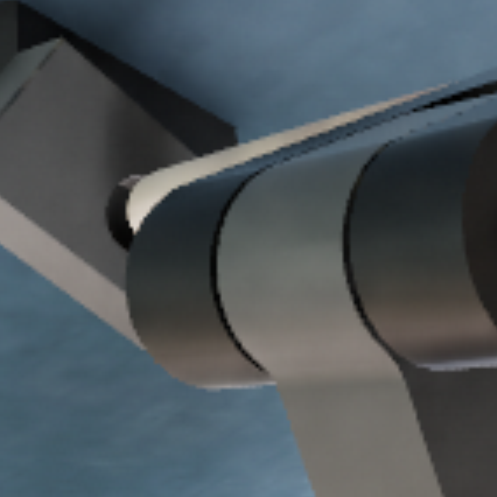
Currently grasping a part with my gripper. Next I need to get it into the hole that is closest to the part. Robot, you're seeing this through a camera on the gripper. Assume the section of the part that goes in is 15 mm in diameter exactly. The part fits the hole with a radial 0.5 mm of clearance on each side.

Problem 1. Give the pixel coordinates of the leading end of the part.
(156, 212)
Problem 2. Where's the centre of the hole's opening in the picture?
(144, 215)
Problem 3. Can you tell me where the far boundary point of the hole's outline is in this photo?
(180, 208)
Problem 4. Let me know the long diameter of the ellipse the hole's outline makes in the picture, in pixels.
82 px
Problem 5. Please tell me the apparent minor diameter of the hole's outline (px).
74 px
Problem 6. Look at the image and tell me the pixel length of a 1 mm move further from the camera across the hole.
4.7
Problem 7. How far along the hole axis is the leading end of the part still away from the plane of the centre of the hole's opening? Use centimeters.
0.9 cm
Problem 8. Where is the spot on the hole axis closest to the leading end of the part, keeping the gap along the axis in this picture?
(172, 209)
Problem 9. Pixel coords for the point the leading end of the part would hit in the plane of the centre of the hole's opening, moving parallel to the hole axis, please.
(129, 217)
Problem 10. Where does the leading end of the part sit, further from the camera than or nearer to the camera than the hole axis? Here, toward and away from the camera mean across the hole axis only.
Nearer
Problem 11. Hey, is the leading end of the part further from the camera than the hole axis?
No
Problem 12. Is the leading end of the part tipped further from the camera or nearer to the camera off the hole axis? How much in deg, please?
Nearer, 2 degrees
